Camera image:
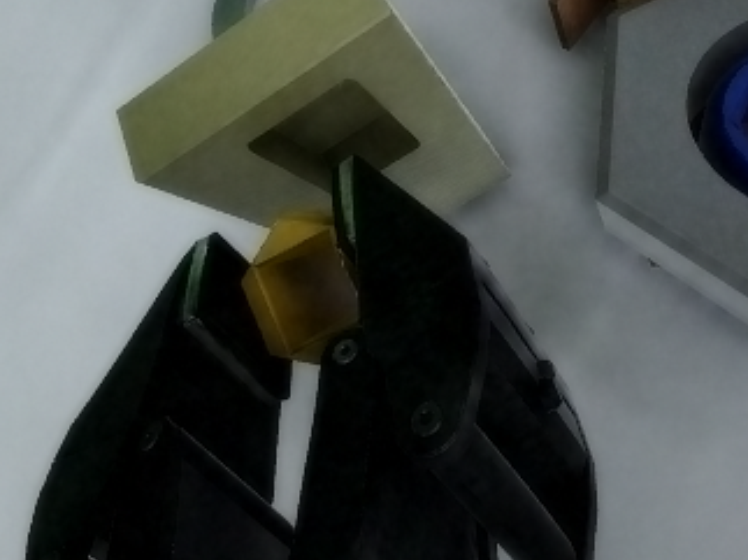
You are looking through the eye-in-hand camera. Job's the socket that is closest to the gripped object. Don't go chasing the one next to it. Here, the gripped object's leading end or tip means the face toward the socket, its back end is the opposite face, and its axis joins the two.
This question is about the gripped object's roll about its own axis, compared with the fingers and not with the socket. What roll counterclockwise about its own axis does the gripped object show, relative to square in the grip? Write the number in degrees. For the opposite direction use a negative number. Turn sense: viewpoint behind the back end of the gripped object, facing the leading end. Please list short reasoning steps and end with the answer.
Across its leading end, its midline runs from (309, 215) to (330, 204)
Square in the fingers, that would run from (309, 215) to (330, 204)
So it's rolled about 0°
=> 0
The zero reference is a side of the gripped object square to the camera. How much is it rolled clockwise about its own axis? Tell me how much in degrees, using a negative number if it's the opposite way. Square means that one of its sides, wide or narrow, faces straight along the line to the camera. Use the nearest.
-19
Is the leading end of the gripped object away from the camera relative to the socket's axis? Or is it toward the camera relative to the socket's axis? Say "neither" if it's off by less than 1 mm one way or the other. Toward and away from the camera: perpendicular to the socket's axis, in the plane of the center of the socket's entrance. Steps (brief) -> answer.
Leading end at (319, 209), socket at (342, 145)
Gap along the axis ≈ 13.5 mm
Pushed straight in, it lands at (297, 159)
Its miss has a component of 7.7 px toward the camera
Scale that way ≈ 1.89 px/mm
Offset = 7.7 / 1.89 = 4.1 mm
=> toward
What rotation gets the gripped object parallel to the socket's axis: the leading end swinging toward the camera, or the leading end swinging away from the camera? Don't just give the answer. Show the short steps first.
Leading end at (319, 209)
10 mm back along its center line: (339, 252)
If it were straight, that would be at (338, 250)
The difference has a component of 3.8 px away from the camera
At about 1.47 px/mm, that's 3.8 / 1.47 = 2.6 mm
Its back end leans asin(2.6 / 10) = 15° that way, so its leading end points toward the camera
=> away
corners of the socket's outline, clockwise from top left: (242, 146), (351, 75), (423, 145), (336, 197)
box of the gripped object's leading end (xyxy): [262, 200, 362, 221]
